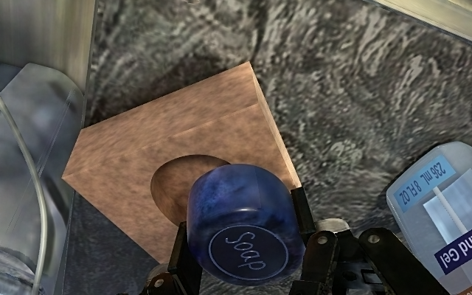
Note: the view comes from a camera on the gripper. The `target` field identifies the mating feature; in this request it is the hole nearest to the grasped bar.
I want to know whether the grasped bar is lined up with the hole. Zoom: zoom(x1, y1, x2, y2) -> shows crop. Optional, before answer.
zoom(130, 0, 420, 290)
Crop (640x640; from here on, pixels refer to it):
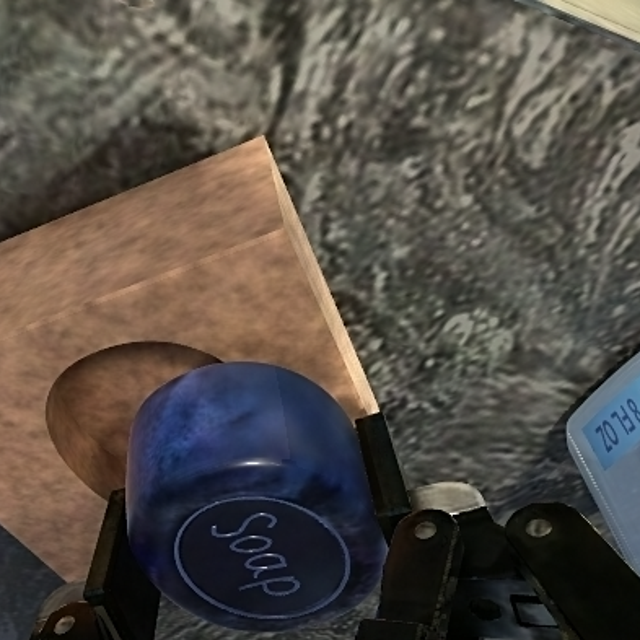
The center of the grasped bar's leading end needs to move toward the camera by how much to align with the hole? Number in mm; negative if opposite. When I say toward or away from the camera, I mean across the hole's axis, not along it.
-8
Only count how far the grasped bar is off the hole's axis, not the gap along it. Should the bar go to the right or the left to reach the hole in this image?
The left
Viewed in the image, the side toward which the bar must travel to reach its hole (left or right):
Left
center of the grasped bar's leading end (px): (251, 458)
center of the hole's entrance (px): (170, 443)
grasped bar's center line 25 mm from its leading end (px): (262, 547)
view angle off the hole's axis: 51 degrees
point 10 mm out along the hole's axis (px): (170, 473)
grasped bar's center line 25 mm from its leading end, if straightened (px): (262, 547)
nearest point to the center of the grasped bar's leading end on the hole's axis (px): (170, 484)
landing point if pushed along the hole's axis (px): (246, 417)
